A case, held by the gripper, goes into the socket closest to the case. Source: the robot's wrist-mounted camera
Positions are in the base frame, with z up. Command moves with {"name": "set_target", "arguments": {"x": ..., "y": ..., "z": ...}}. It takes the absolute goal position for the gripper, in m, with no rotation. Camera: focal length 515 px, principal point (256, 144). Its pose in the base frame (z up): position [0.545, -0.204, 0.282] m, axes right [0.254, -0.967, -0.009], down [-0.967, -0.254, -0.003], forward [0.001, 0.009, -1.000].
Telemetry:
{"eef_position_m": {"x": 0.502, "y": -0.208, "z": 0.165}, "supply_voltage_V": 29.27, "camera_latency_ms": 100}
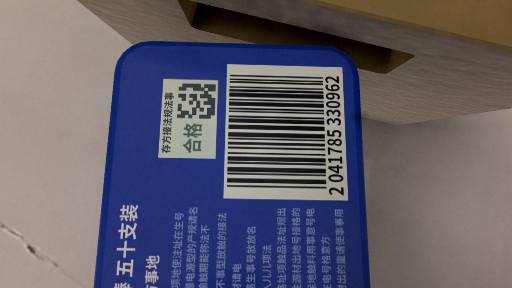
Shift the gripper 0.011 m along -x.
{"name": "set_target", "arguments": {"x": 0.491, "y": -0.208, "z": 0.165}}

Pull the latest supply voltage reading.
29.27 V

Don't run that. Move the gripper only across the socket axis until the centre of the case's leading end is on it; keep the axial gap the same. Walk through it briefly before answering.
Now at {"x": 0.502, "y": -0.208, "z": 0.165}
Move by {"x": 0.000, "y": -0.012, "z": 0.000}
x: 0.502 + 0.000 = 0.502
y: -0.208 - 0.012 = -0.220
z: 0.165 + 0.000 = 0.165
So: {"name": "set_target", "arguments": {"x": 0.502, "y": -0.220, "z": 0.165}}
